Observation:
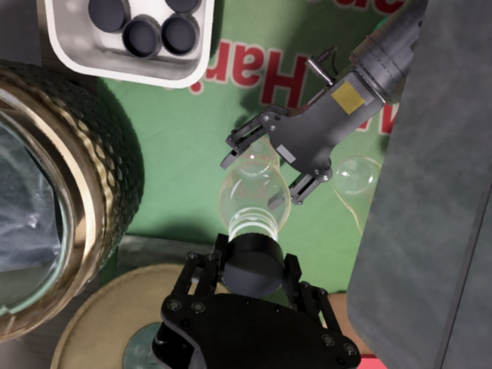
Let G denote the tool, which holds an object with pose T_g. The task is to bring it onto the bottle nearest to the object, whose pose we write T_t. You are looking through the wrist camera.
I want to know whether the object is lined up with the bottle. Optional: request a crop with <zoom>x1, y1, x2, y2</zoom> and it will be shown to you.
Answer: <zoom>200, 190, 300, 290</zoom>
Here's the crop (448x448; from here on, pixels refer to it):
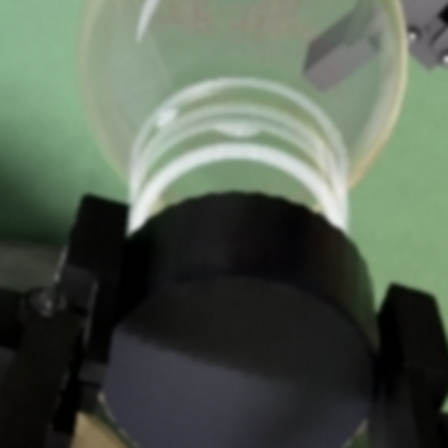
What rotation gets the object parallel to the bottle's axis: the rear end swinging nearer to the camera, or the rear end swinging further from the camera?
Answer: nearer
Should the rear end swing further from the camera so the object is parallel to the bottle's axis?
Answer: no
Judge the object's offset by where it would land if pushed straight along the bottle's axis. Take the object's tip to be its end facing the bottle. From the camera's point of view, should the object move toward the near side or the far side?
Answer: Toward the near side.
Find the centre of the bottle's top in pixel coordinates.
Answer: (237, 242)
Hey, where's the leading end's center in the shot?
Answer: (240, 298)
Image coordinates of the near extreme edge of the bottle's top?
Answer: (238, 146)
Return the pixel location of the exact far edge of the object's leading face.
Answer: (239, 398)
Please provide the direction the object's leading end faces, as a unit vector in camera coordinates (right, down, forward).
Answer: [0.06, -0.45, 0.89]
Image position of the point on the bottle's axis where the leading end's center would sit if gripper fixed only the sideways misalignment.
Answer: (237, 264)
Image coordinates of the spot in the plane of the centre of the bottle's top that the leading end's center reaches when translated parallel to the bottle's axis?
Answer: (240, 276)
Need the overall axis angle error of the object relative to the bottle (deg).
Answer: 5
